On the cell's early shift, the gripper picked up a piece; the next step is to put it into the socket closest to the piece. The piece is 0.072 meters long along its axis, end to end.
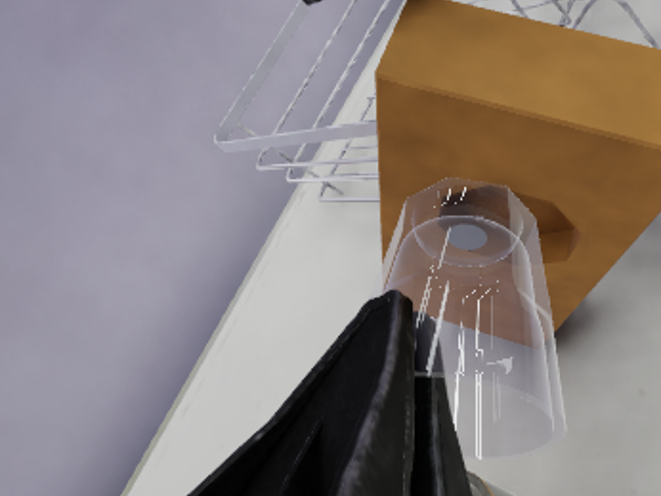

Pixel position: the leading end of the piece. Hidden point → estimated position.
(466, 224)

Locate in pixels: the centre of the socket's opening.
(506, 230)

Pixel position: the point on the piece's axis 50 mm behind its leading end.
(453, 351)

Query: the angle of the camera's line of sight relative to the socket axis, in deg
60.1 deg

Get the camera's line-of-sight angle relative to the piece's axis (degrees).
49.8 deg

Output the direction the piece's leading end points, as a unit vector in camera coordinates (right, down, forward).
[0.15, -0.81, 0.56]

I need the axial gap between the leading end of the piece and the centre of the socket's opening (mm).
5.5 mm

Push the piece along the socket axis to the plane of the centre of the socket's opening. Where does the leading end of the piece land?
(470, 211)

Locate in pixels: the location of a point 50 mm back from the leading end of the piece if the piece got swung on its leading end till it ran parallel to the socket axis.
(425, 356)

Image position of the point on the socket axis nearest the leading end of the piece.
(502, 243)

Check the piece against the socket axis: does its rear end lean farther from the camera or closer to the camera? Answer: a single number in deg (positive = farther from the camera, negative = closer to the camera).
-11.1

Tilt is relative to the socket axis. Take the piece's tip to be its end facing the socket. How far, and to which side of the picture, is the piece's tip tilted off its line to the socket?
9.1° to the left

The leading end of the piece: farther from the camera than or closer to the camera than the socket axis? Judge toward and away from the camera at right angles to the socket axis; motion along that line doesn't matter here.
Closer

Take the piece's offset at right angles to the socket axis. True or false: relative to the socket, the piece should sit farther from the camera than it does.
True
